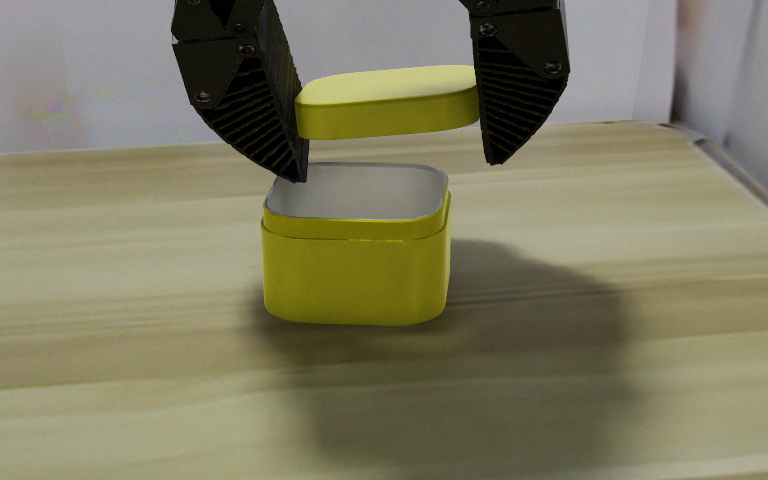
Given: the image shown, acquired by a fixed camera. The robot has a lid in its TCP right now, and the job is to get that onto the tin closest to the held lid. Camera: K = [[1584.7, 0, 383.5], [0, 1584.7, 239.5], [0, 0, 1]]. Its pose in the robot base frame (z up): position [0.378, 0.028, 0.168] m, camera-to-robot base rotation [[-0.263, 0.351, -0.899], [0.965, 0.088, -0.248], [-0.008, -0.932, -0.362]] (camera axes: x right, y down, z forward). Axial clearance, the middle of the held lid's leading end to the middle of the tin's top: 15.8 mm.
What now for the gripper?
Swing the lid's top 5 degrees to the right and 6 degrees nearer to the camera, pivoting on its bottom. Shift the lid 10.8 mm to the left and 21.1 mm nearer to the camera. Then guide it straight on.

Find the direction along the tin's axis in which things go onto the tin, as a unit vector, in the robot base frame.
[0.00, 0.00, -1.00]

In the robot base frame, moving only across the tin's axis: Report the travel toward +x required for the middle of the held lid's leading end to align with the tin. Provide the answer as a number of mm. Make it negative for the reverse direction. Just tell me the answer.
23.2

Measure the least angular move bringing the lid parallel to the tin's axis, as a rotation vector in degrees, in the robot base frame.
[-7, 5, 0]

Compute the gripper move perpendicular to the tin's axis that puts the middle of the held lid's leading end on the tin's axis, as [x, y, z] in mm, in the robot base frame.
[23.2, -4.7, 0.0]
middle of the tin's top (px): (357, 189)
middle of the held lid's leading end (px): (392, 118)
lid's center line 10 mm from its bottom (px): (389, 86)
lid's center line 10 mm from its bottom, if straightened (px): (392, 87)
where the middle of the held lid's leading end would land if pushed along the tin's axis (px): (392, 166)
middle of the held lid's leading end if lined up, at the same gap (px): (356, 139)
